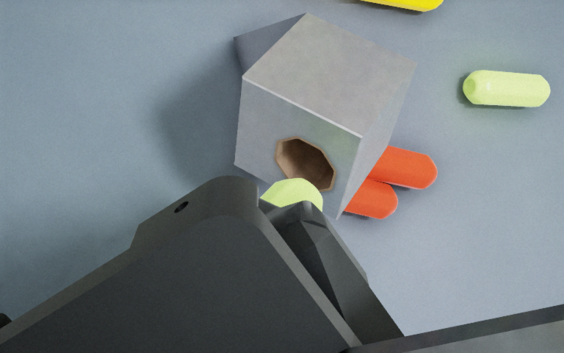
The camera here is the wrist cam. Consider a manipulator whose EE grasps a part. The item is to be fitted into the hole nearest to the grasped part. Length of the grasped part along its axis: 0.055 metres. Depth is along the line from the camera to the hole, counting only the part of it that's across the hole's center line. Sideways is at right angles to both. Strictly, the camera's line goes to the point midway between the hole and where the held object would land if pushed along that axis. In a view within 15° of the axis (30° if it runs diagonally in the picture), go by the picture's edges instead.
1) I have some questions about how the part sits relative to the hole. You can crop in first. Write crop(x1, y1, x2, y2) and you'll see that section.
crop(230, 80, 410, 260)
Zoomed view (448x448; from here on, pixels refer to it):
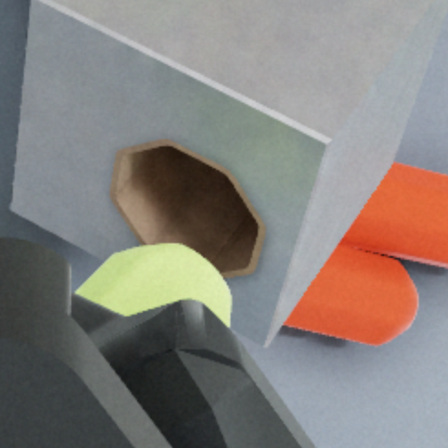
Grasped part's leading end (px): (197, 275)
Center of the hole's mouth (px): (185, 212)
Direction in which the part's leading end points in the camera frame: [0.65, -0.65, 0.40]
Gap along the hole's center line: 13.1 mm
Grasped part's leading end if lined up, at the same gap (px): (136, 274)
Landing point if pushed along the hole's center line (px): (246, 211)
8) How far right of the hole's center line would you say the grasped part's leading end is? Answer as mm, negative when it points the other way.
6.3
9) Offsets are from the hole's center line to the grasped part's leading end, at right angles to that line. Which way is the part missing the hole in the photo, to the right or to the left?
It's missing it to the right.
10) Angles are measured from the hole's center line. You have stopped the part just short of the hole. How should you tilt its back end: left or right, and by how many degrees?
Right, 6°
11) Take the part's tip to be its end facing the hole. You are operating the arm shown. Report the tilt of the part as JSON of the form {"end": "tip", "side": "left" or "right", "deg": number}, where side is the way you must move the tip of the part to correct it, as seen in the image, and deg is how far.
{"end": "tip", "side": "left", "deg": 6}
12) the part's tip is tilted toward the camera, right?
yes
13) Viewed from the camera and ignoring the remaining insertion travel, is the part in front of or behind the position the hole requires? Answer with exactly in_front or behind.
in_front
